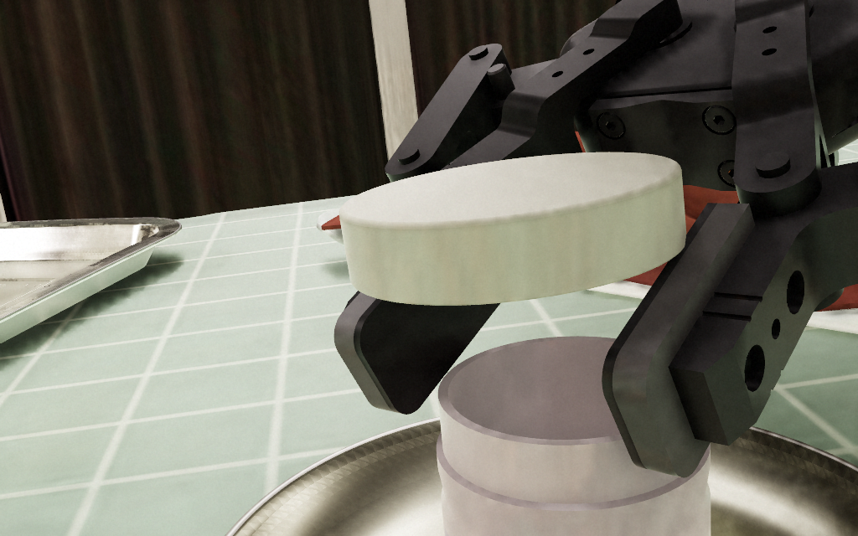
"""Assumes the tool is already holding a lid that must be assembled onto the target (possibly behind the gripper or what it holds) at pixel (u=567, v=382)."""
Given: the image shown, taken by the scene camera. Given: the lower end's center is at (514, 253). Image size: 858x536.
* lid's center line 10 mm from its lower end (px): (507, 192)
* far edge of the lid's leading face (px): (515, 219)
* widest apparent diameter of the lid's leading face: 338 px
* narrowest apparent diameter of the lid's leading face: 81 px
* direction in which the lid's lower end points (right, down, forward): [0.14, 0.96, 0.24]
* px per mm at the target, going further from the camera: 2.4
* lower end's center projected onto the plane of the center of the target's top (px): (526, 403)
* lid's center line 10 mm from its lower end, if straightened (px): (509, 192)
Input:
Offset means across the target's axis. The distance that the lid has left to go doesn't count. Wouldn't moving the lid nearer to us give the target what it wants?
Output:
No
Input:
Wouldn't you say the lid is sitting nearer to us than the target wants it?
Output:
Yes
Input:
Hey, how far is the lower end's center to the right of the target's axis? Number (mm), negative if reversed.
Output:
-7.1
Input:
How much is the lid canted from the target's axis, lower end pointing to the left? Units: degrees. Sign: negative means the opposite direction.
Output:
-3
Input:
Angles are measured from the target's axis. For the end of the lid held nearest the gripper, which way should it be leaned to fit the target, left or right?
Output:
right
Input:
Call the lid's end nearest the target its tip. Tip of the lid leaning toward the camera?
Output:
Yes
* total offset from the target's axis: 10.4 mm
